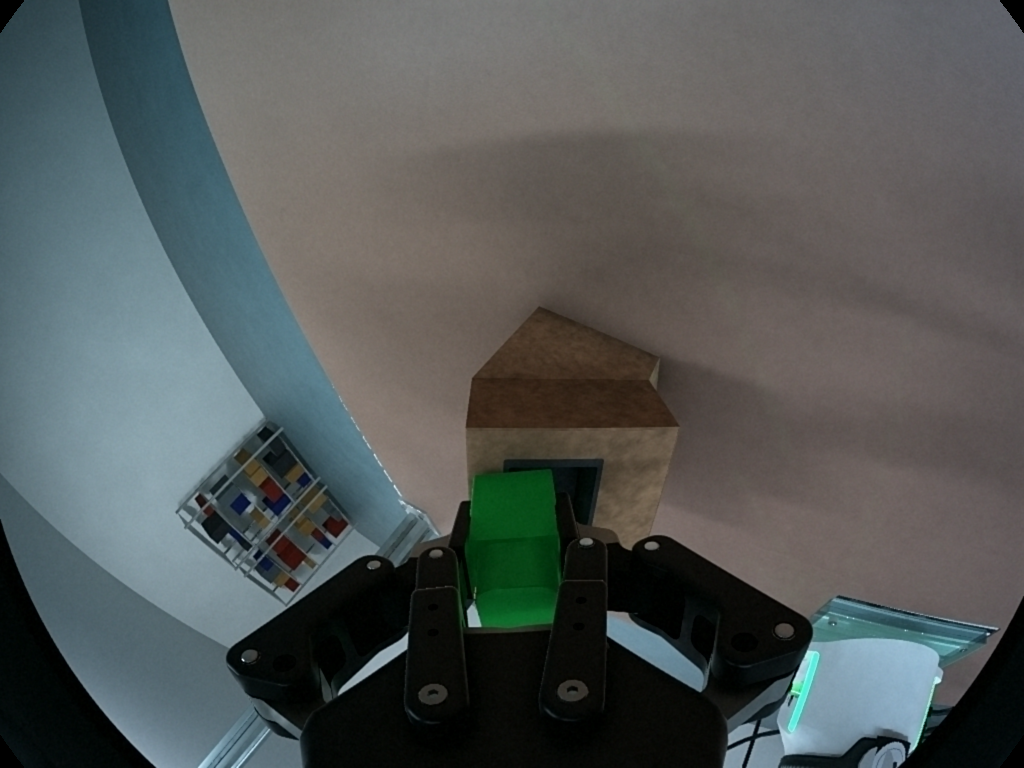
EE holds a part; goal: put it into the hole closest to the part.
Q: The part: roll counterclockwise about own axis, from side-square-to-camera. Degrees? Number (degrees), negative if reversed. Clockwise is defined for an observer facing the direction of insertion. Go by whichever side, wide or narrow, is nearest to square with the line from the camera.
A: 3
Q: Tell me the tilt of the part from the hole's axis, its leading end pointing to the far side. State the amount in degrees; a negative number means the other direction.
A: 1
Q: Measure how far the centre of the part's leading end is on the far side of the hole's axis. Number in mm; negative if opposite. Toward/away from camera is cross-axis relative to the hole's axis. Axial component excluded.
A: -3.2
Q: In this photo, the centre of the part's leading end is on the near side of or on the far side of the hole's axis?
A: near side
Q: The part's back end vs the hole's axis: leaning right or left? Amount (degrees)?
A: 1° left
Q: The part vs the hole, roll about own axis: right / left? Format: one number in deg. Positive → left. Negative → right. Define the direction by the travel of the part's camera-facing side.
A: 6
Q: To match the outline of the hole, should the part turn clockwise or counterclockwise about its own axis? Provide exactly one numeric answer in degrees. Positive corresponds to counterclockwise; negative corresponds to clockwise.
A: -6
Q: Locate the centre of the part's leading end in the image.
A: [518, 526]
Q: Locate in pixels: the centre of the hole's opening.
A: [547, 526]
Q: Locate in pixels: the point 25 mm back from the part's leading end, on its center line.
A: [520, 569]
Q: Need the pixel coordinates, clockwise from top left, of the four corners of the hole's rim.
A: [508, 467], [597, 466], [578, 571], [506, 572]
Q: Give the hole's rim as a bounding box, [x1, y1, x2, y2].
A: [506, 466, 597, 572]
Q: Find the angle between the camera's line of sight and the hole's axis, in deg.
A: 46
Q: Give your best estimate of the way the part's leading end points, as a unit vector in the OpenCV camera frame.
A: [-0.01, -0.43, 0.90]
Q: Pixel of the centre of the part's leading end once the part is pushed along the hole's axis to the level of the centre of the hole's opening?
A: [518, 524]
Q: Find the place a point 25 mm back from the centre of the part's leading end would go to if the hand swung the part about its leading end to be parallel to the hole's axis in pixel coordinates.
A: [520, 570]
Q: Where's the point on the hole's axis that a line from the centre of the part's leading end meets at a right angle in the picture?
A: [548, 528]
